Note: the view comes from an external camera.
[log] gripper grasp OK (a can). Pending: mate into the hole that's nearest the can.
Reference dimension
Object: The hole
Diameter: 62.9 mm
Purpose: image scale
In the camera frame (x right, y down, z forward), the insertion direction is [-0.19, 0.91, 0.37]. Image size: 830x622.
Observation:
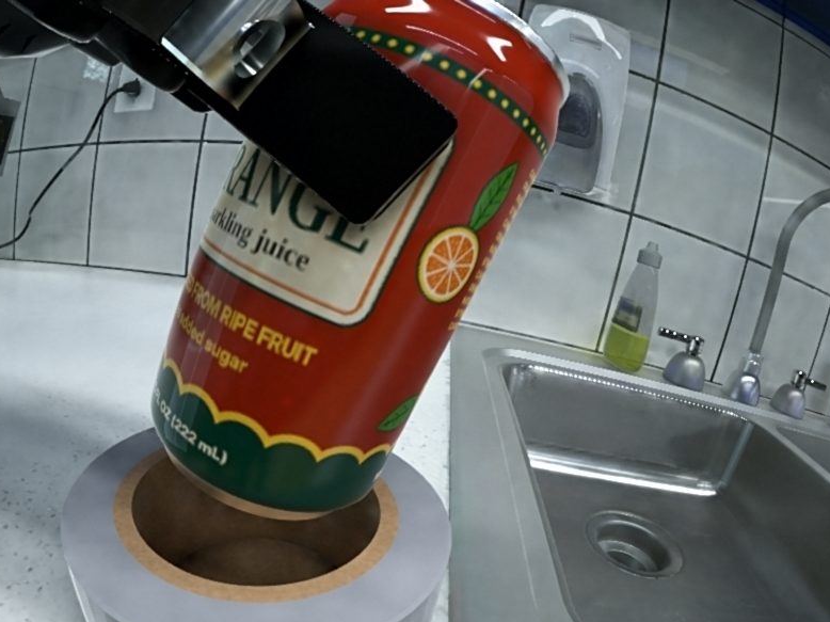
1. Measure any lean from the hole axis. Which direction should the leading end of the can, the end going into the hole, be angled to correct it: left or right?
right

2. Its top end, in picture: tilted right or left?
right

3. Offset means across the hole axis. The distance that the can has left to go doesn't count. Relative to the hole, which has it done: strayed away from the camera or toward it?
away

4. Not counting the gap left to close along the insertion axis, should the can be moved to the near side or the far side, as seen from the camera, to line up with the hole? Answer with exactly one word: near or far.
near
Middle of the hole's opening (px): (256, 496)
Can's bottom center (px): (257, 455)
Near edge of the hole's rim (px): (257, 586)
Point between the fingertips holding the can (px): (426, 210)
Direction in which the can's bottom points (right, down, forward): [-0.45, 0.85, 0.29]
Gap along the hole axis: 10 mm
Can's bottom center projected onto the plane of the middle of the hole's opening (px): (256, 489)
